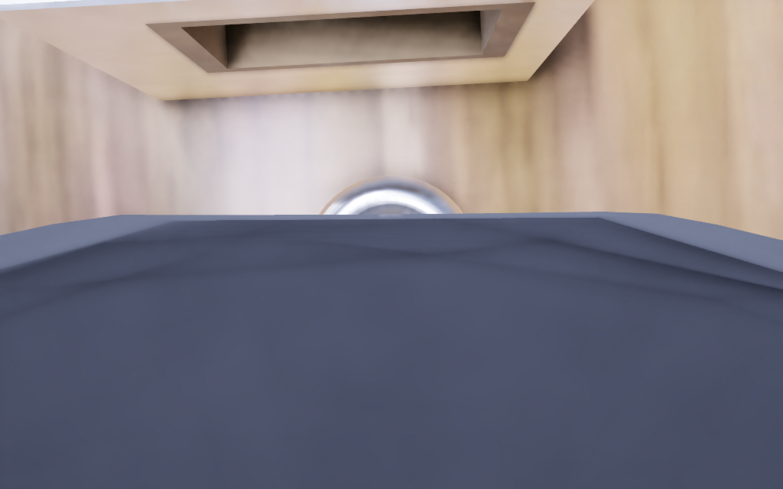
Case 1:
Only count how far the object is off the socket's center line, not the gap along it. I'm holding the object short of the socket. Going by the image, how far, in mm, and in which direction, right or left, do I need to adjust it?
5 mm, left
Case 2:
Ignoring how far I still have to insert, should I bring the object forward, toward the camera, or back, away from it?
I should bring it forward.
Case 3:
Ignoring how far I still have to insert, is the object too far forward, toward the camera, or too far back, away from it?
It's too far back.
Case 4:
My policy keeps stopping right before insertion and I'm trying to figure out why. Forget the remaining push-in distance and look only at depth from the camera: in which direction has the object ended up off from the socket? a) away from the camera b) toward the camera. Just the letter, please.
a
